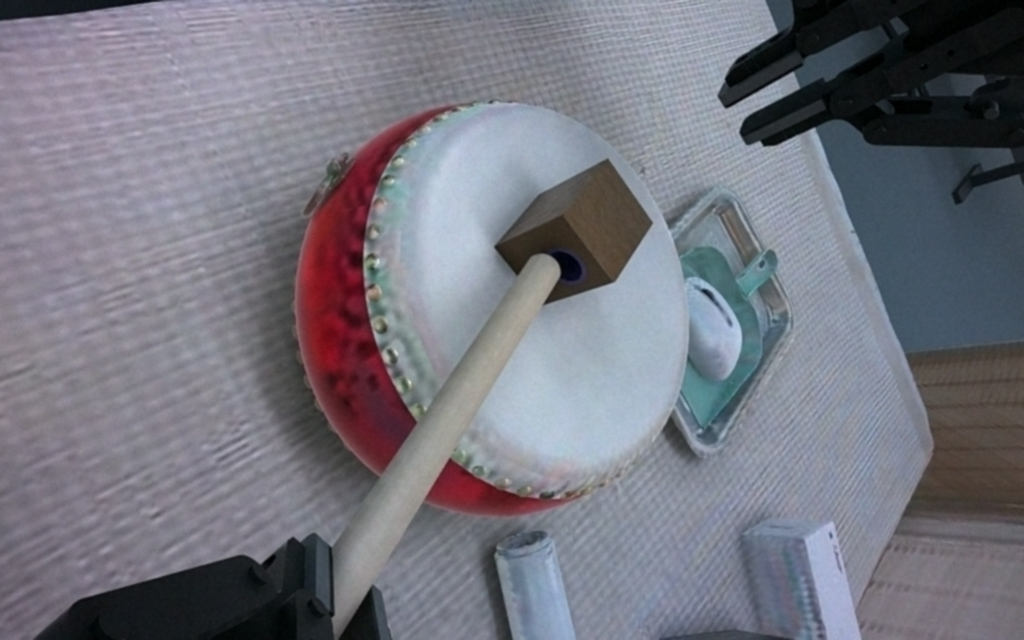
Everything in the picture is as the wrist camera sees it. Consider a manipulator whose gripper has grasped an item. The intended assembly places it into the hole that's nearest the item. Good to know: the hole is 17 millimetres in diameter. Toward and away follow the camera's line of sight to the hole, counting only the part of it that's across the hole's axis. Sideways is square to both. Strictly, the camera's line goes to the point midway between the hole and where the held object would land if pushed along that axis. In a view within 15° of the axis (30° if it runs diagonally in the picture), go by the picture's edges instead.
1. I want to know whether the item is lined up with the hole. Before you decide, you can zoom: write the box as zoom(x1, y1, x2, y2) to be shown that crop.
zoom(470, 200, 610, 340)
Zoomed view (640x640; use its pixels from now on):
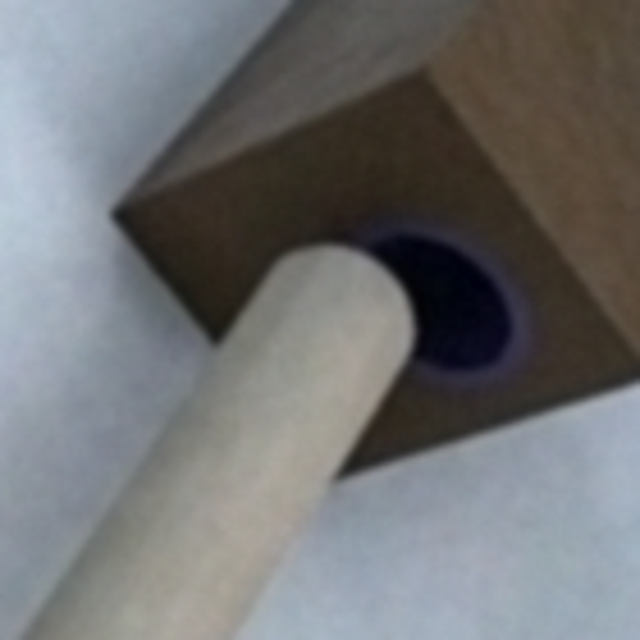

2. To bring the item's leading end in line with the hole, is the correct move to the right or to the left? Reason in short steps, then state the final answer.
Leading end at (346, 302), hole at (433, 304)
Gap along the axis ≈ 5.1 mm
Pushed straight in, it lands at (369, 271)
Its miss has a component of 71.0 px to the left
Scale that way ≈ 10.07 px/mm
Offset = 71.0 / 10.07 = 7.1 mm
Final answer: right

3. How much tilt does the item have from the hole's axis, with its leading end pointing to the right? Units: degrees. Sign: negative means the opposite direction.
-3

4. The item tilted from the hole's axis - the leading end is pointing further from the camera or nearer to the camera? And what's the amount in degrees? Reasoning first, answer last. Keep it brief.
If it were straight, the item would be seen about 50° from end-on
It's seen about 43° from end-on
Its rear end leans 50 - 43 = 7° nearer to the camera, so its leading end points further from the camera
Final answer: further, 7°
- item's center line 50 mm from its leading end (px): (133, 631)
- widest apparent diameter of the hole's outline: 172 px
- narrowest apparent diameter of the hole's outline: 114 px
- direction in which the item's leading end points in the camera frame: [0.41, -0.63, 0.66]
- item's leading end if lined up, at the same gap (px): (410, 335)
